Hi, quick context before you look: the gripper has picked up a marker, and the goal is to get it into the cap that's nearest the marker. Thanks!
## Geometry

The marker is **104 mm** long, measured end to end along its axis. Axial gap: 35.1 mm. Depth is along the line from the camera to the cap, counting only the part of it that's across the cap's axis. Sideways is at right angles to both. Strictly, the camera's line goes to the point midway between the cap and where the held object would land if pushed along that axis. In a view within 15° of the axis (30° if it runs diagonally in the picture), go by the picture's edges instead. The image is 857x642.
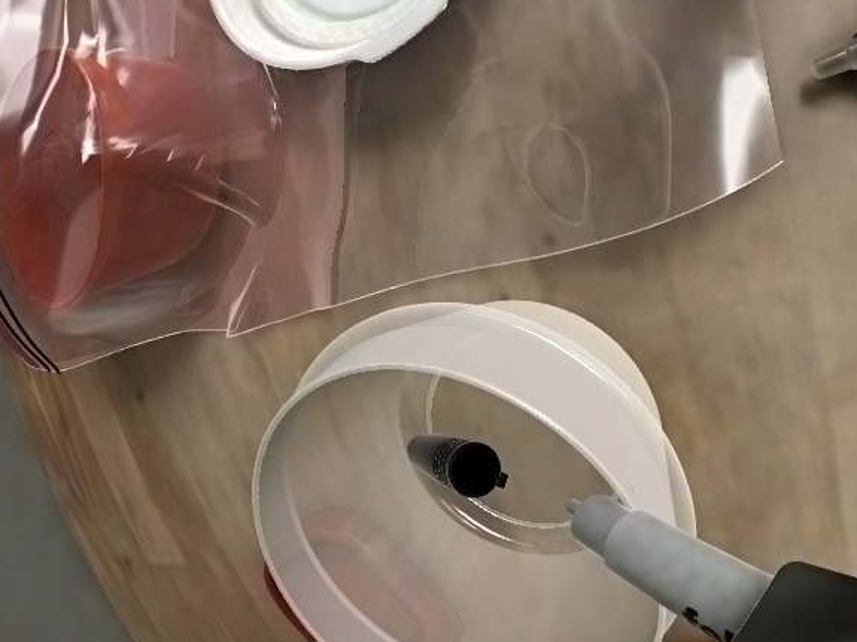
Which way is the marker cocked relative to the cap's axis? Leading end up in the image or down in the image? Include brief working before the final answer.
Leading end at (568, 504)
30 mm back along its center line: (691, 578)
If it were straight, that would be at (673, 538)
The difference has a component of 34.8 px down in the image
At about 7.15 px/mm, that's 34.8 / 7.15 = 4.9 mm
Its rear end leans asin(4.9 / 30) = 9° that way, so its leading end points up in the image
So: Up
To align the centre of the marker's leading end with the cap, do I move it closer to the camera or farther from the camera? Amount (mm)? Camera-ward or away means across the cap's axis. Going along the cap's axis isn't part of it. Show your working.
Leading end at (568, 504), cap at (475, 470)
Gap along the axis ≈ 35.1 mm
Pushed straight in, it lands at (495, 478)
Its miss has a component of 21.6 px farther from the camera
Scale that way ≈ 4.22 px/mm
Offset = 21.6 / 4.22 = 5.1 mm
So: Closer, 5.1 mm
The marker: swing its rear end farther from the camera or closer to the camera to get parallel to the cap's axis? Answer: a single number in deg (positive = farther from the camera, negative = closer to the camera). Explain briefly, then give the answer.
If it were straight, the marker would be seen about 29° from end-on
It's seen about 42° from end-on
Its rear end leans 42 - 29 = 13° farther from the camera, so its leading end points closer to the camera
So: -13
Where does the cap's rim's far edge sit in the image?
(497, 478)
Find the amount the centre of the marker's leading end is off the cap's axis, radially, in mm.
5.1 mm
